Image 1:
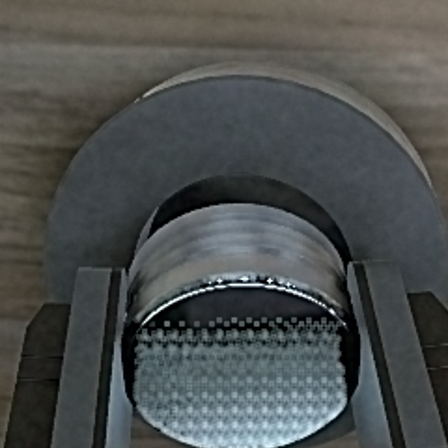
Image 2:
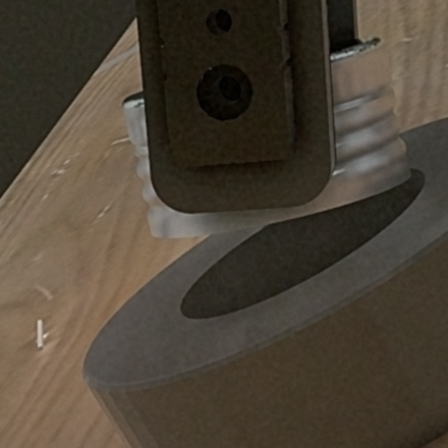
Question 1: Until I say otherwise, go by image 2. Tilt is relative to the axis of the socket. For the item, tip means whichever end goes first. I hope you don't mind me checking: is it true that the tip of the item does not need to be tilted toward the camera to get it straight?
Yes
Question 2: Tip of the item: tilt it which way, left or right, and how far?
17° to the right
